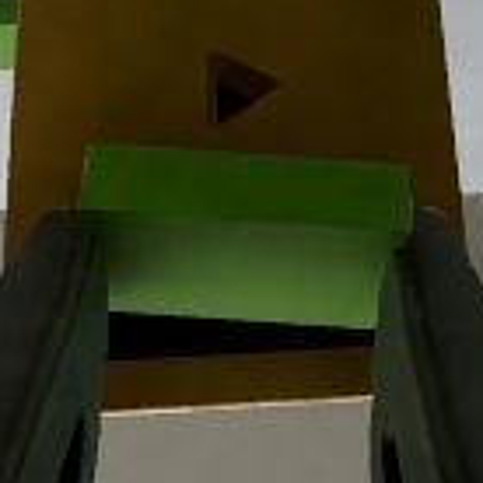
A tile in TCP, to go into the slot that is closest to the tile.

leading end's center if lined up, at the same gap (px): (235, 289)
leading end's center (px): (241, 290)
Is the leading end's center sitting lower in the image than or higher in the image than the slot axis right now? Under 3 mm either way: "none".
none
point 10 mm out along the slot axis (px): (231, 283)
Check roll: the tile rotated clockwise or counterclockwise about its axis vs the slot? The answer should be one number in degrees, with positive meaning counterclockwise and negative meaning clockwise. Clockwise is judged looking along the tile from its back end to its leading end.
-6
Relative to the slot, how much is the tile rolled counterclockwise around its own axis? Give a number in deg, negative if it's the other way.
-6
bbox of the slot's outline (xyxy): [78, 227, 400, 363]
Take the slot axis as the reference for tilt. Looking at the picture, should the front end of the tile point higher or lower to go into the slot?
higher
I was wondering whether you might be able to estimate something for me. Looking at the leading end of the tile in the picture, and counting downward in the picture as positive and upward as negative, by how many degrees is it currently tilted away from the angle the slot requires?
+12°
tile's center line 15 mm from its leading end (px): (244, 232)
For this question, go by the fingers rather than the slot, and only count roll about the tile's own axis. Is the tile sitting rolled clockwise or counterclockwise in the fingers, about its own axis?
clockwise
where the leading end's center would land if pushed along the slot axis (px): (244, 295)
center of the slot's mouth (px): (238, 293)
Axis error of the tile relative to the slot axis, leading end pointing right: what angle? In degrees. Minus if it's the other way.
-4
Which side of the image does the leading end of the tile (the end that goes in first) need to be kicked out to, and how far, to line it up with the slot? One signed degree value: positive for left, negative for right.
-4°
